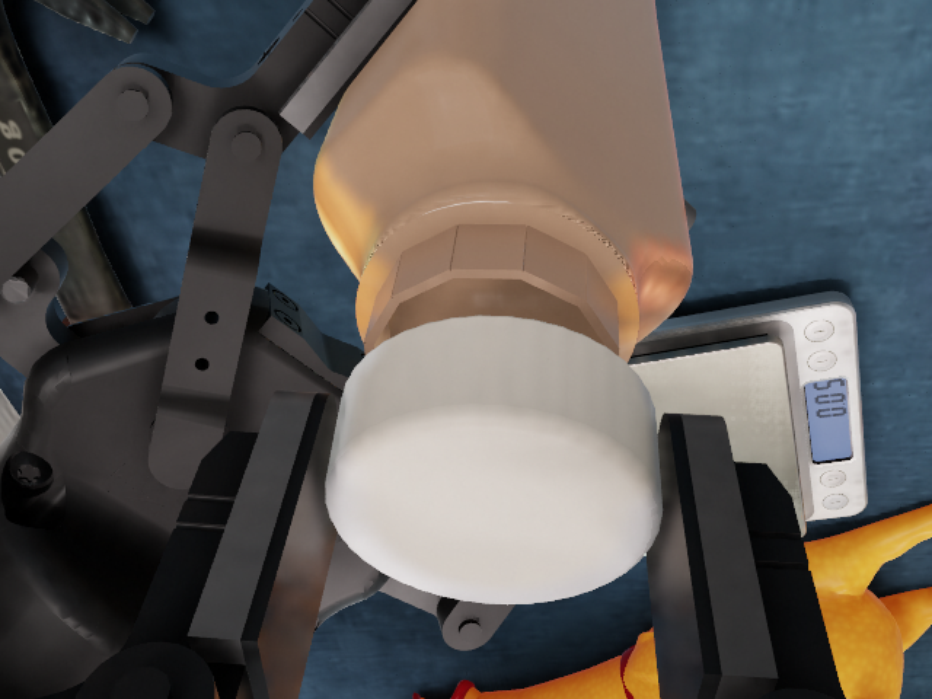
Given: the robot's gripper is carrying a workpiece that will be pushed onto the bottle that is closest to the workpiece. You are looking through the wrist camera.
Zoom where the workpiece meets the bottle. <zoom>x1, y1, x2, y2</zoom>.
<zoom>210, 90, 670, 550</zoom>
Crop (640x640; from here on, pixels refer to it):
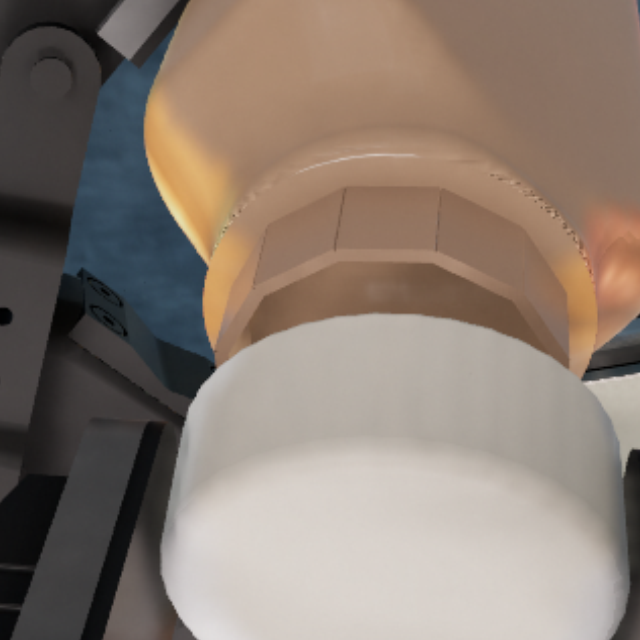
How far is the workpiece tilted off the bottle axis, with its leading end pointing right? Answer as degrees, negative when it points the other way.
-1
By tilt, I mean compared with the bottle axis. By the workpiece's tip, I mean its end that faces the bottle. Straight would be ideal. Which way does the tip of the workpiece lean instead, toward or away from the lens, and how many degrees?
Toward the lens, 7°
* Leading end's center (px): [401, 463]
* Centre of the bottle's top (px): [391, 391]
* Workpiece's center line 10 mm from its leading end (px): [394, 553]
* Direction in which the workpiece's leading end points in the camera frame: [0.08, -0.74, 0.67]
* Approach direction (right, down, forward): [0.09, -0.65, 0.76]
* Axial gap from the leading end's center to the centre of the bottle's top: 10 mm
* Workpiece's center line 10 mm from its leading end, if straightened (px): [394, 544]
